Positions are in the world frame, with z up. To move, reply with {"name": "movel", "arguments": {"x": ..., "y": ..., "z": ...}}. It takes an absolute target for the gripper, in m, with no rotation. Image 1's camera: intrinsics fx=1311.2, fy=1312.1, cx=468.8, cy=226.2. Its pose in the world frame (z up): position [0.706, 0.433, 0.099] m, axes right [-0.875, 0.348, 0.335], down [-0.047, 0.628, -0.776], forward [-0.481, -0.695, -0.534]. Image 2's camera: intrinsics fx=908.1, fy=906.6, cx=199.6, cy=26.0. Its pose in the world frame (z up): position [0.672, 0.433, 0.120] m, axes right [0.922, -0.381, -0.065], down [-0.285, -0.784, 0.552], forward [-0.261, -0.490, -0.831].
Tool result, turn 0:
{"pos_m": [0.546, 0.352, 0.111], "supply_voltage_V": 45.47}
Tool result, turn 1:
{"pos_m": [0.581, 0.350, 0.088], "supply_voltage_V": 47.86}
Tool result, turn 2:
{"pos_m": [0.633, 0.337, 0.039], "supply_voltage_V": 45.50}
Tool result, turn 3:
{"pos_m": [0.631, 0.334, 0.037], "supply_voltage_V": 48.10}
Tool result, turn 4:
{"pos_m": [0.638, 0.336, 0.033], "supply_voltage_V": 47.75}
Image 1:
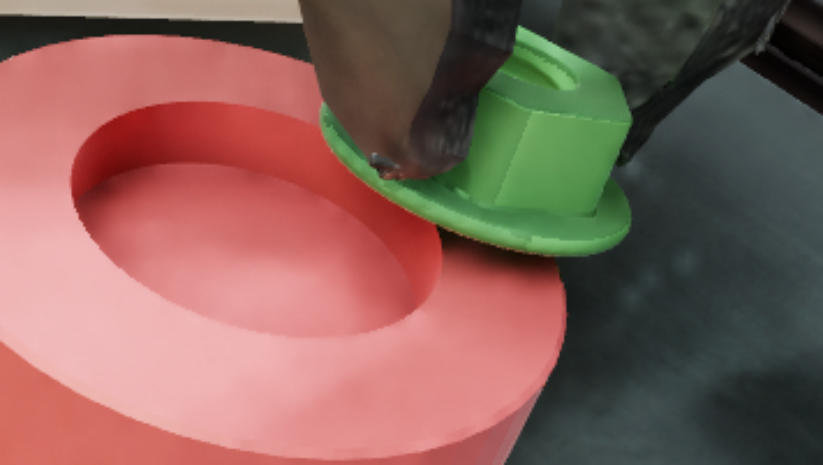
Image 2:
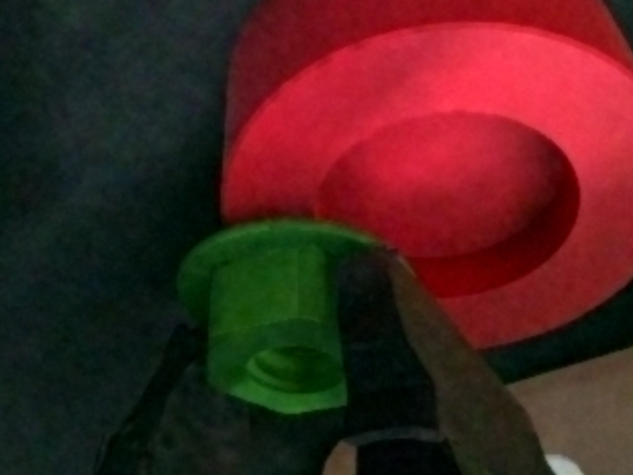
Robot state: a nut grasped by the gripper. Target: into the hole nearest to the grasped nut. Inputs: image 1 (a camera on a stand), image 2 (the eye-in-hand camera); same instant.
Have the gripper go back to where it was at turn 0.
{"name": "movel", "arguments": {"x": 0.546, "y": 0.352, "z": 0.111}}

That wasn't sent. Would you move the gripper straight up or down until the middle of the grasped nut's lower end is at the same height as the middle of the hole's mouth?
{"name": "movel", "arguments": {"x": 0.638, "y": 0.336, "z": 0.030}}

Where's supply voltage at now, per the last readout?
47.75 V

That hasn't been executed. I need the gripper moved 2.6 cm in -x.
{"name": "movel", "arguments": {"x": 0.612, "y": 0.336, "z": 0.033}}
